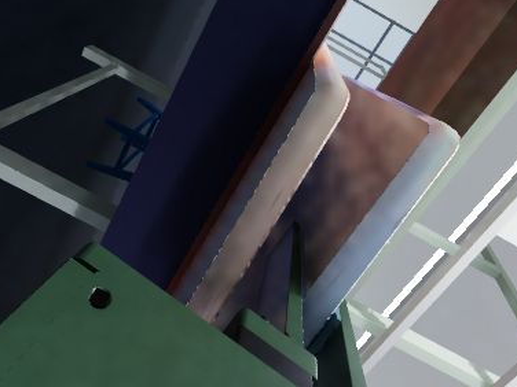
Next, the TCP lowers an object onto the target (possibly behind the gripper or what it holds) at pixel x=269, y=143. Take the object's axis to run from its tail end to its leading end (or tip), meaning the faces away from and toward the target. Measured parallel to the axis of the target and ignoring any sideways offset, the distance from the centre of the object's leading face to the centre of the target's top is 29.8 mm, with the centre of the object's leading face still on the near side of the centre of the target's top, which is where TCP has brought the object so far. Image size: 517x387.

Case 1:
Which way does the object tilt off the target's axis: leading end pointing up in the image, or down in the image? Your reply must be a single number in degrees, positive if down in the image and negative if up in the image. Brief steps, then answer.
Leading end at (294, 170)
10 mm back along its center line: (304, 178)
If it were straight, that would be at (304, 176)
The difference has a component of 1.7 px down in the image
At about 1.27 px/mm, that's 1.7 / 1.27 = 1.3 mm
Its tail end leans asin(1.3 / 10) = 7° that way, so its leading end points up in the image
So: -7

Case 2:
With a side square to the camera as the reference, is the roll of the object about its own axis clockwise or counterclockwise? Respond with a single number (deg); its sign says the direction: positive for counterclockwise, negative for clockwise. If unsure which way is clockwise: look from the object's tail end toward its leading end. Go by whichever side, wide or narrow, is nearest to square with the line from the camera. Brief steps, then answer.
Across its leading end, its midline runs from (229, 256) to (359, 84)
Square to the camera, that would run from (225, 274) to (351, 84)
So it's rolled about 16° counterclockwise
So: +16

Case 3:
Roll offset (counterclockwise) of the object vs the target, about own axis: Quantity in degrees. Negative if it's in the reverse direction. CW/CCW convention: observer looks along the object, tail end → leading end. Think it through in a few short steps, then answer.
Across its leading end, its midline runs from (229, 256) to (359, 84)
Matched to the target, that would run from (232, 247) to (362, 86)
So it's rolled about 8° clockwise
So: -8

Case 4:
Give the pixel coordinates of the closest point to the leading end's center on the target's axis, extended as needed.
(301, 161)

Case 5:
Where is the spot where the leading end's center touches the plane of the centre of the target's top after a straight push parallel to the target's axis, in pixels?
(262, 153)
